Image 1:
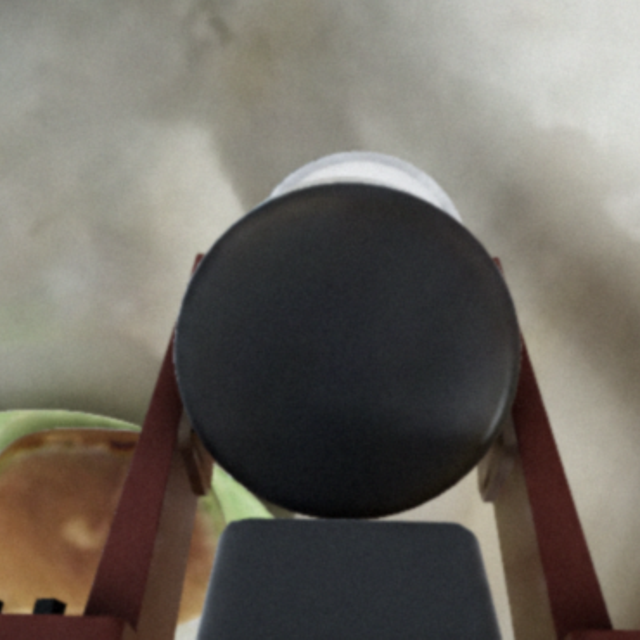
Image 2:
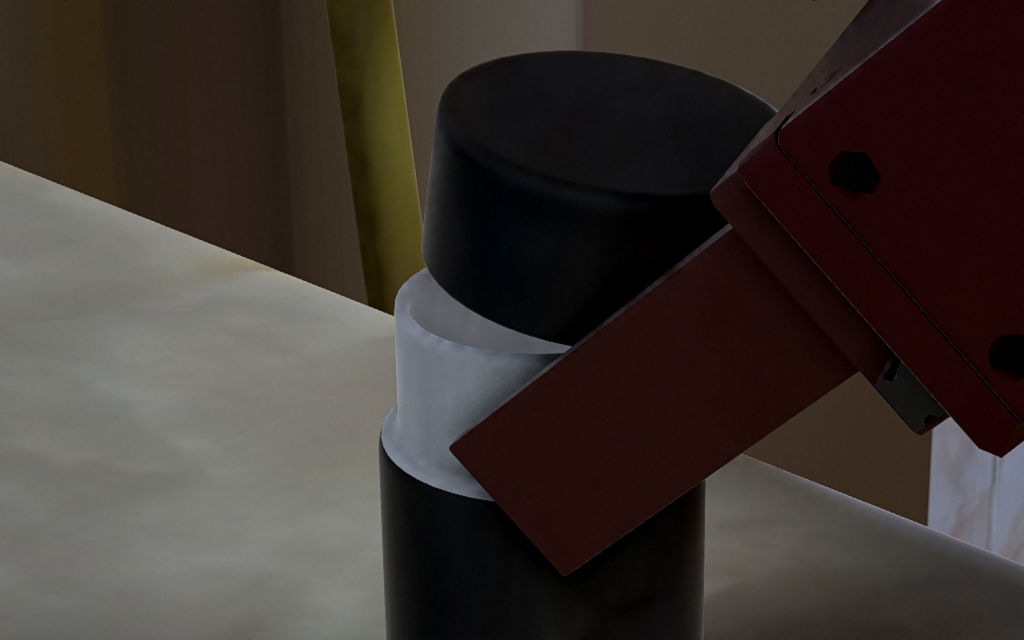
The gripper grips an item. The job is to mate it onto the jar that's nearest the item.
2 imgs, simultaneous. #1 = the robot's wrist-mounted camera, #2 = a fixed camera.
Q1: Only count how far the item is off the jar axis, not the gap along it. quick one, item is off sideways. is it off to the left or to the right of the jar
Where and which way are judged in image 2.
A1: to the right
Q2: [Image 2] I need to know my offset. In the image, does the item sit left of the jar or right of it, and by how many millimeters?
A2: Right of it, 8 mm
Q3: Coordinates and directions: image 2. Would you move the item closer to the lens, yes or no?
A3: No
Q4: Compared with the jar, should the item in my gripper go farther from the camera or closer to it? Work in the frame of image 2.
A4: It should go farther from the camera.
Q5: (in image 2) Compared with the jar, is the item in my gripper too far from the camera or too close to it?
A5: It's too close to the camera.
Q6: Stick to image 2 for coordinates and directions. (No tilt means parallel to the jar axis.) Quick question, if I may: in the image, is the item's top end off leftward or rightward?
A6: It is off 8° rightward.
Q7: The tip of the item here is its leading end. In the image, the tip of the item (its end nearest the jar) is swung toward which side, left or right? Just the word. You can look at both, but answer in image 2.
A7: left
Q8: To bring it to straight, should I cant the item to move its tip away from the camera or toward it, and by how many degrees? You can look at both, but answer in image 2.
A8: Tip toward the camera, 4°
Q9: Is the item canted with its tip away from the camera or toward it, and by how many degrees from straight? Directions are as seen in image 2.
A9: Tip away from the camera, 4°
